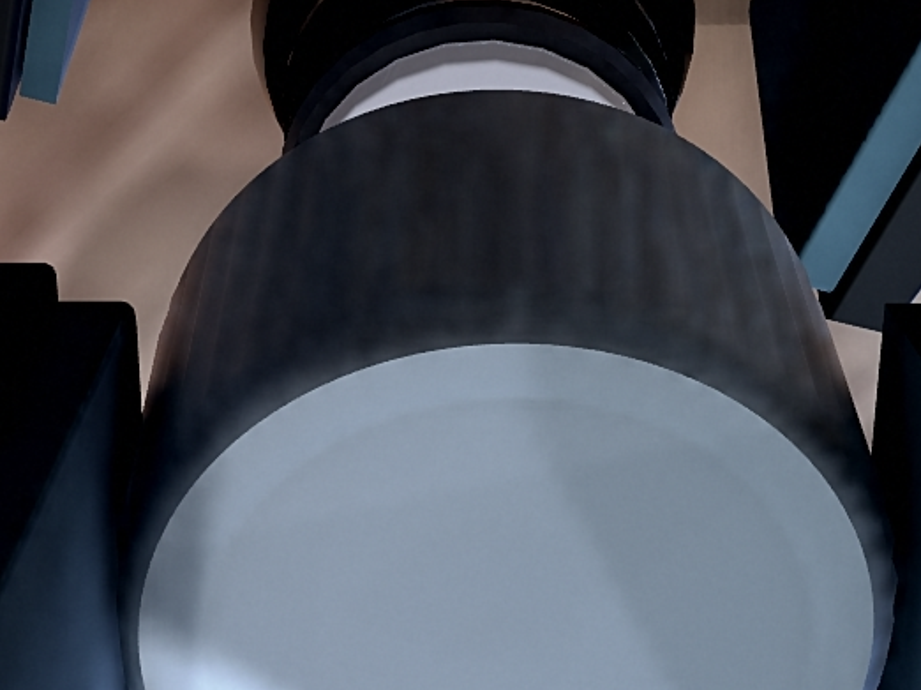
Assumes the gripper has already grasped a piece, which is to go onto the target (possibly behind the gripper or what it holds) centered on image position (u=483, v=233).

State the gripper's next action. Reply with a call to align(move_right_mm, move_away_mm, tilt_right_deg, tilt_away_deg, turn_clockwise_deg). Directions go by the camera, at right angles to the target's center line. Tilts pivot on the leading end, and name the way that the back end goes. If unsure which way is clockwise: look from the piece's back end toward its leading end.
align(0.0, -1.6, 0, 1, 0)
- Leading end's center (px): (492, 394)
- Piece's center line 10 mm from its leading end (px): (501, 544)
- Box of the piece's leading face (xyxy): [157, 85, 824, 650]
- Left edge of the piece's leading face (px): (160, 411)
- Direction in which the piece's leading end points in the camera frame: [-0.02, -0.50, 0.86]
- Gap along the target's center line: 10.6 mm
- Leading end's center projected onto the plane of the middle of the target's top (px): (486, 264)
